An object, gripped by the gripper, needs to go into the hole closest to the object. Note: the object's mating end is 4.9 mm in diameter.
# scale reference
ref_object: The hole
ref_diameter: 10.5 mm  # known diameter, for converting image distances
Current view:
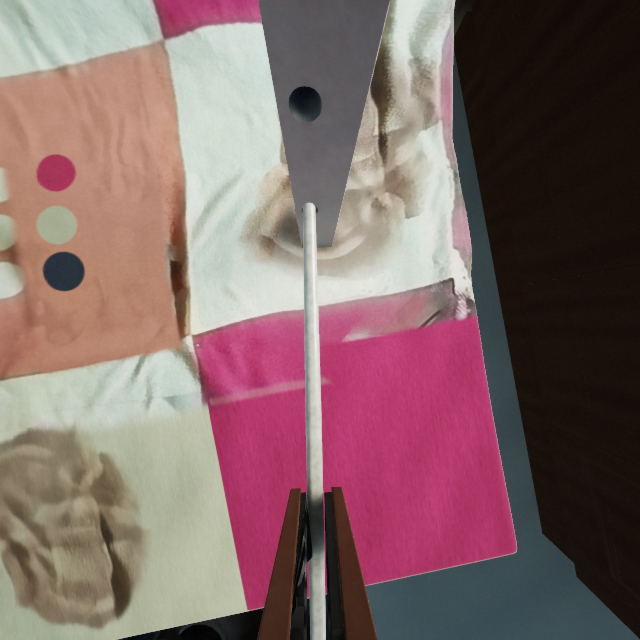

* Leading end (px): (309, 205)
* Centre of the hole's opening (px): (305, 105)
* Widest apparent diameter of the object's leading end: 13 px
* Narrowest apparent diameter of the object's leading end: 6 px
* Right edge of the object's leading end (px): (315, 205)
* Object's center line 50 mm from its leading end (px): (311, 340)
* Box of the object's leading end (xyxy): [302, 201, 315, 208]
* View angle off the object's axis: 65°
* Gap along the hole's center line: 26 mm
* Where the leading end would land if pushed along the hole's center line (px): (306, 133)
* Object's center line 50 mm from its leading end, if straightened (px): (313, 341)
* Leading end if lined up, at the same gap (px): (308, 188)

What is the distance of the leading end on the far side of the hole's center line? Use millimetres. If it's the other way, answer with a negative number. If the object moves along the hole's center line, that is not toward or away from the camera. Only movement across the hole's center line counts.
9

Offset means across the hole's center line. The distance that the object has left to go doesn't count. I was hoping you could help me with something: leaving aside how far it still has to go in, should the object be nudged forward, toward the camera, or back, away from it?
forward

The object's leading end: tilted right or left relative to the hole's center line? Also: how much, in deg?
Right, 1°

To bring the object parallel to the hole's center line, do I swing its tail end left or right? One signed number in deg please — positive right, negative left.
1

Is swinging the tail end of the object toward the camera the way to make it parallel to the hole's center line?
Yes
